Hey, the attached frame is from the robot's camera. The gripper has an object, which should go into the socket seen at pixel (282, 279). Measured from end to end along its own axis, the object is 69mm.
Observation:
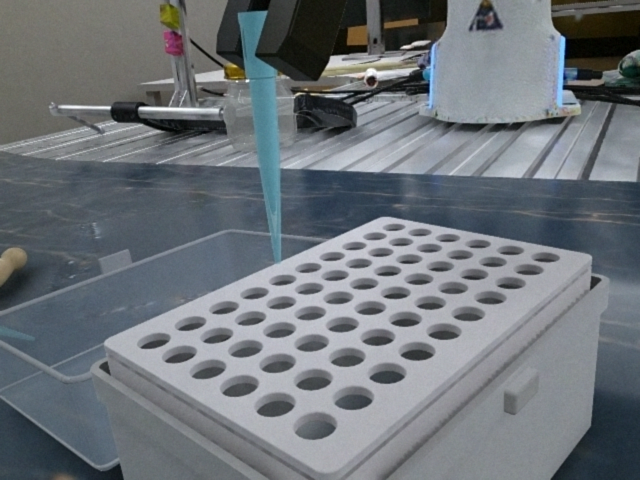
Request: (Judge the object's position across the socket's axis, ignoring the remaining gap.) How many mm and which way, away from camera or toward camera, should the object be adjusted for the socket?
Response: 7.6 mm toward the camera.
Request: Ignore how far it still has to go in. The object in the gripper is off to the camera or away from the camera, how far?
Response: Away from the camera, 7.6 mm.
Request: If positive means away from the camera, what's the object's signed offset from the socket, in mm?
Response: +7.6 mm
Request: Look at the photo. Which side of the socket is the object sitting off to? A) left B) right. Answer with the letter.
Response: A
